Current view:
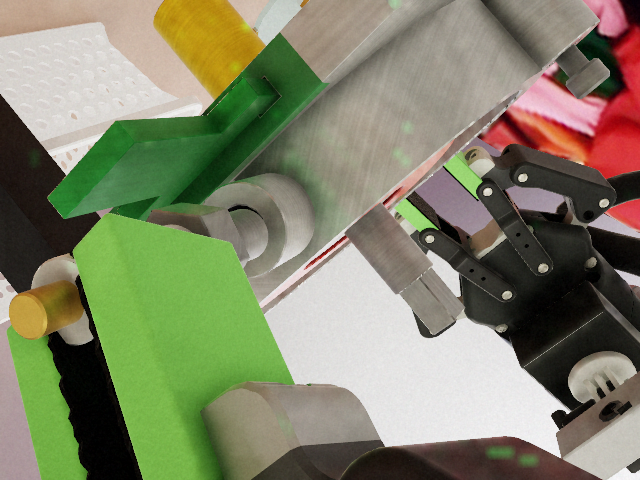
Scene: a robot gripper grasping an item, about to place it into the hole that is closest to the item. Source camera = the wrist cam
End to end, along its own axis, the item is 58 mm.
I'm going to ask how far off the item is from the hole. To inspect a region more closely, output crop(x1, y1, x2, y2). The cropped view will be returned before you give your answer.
crop(180, 160, 320, 300)
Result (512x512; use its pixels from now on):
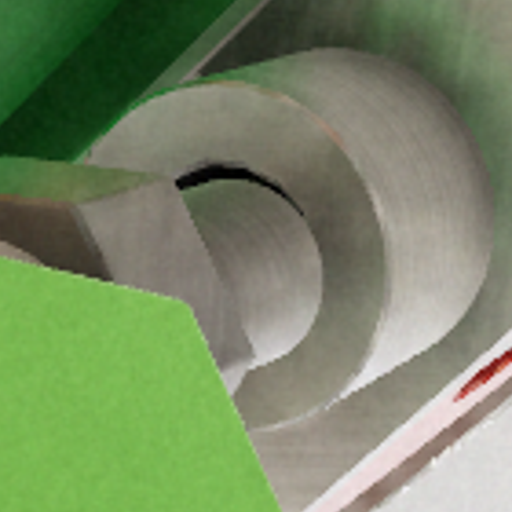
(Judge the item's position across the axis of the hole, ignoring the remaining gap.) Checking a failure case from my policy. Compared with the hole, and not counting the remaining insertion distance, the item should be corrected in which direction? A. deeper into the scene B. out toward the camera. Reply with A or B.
A
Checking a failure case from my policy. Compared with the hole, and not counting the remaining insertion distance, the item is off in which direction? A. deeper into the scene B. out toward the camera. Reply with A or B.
B
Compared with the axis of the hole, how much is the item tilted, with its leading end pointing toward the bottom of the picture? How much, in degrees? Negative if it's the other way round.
0
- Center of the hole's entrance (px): (224, 258)
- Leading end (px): (241, 270)
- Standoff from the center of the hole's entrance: 5.4 mm
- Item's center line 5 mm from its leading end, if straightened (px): (200, 286)
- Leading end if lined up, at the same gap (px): (180, 274)
